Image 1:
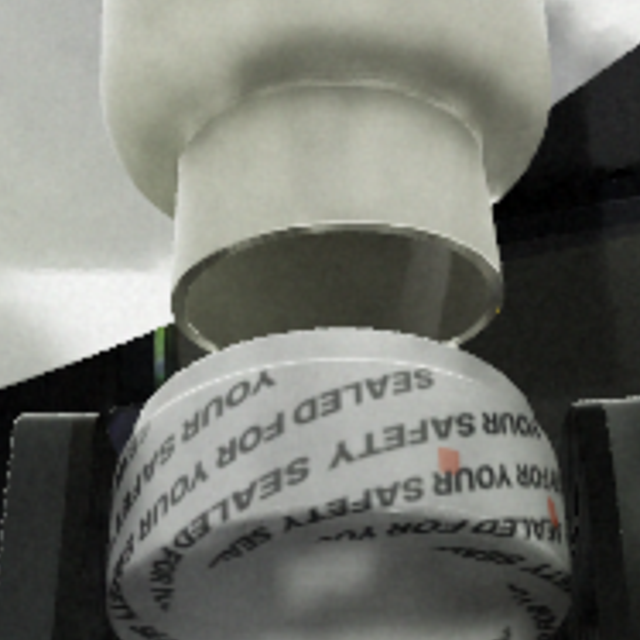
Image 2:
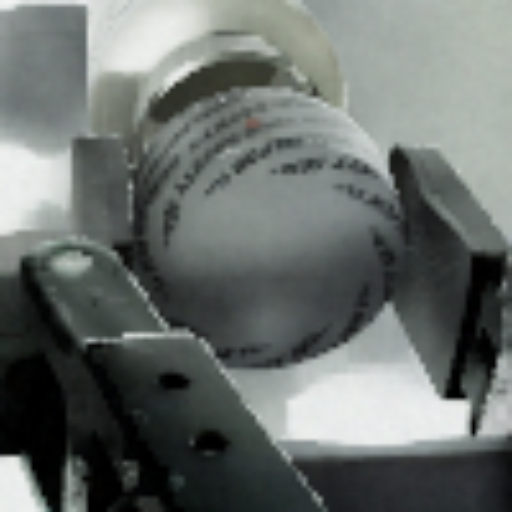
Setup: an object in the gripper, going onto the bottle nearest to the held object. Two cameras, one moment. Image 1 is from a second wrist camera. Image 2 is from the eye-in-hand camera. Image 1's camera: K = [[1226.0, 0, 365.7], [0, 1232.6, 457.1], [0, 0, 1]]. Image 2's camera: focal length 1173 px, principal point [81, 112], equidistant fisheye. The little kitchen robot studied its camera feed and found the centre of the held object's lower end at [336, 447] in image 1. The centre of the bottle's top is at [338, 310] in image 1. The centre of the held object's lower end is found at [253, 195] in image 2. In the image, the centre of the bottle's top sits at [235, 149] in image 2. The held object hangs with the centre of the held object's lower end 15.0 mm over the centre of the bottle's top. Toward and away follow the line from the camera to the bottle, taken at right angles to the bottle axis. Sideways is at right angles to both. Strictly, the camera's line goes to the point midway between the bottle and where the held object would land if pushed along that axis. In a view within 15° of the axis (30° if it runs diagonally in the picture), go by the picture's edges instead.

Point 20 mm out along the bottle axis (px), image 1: [346, 505]
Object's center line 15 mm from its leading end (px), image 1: [340, 596]
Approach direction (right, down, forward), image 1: [-0.05, -0.94, 0.34]
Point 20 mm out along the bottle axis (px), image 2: [253, 195]
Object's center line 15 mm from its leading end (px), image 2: [267, 254]
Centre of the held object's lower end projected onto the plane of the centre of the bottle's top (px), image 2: [239, 161]
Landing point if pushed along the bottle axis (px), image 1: [329, 301]
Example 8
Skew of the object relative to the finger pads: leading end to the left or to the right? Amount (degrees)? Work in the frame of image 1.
0°
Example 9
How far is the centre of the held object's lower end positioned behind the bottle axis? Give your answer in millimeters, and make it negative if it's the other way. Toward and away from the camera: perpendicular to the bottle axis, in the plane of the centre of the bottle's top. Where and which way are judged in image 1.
-2
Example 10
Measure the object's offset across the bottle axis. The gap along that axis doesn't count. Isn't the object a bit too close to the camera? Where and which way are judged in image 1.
Yes
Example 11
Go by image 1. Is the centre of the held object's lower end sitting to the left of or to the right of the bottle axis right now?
Left
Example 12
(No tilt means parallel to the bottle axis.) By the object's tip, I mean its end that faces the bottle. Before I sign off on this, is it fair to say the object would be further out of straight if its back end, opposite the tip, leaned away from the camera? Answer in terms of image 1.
No
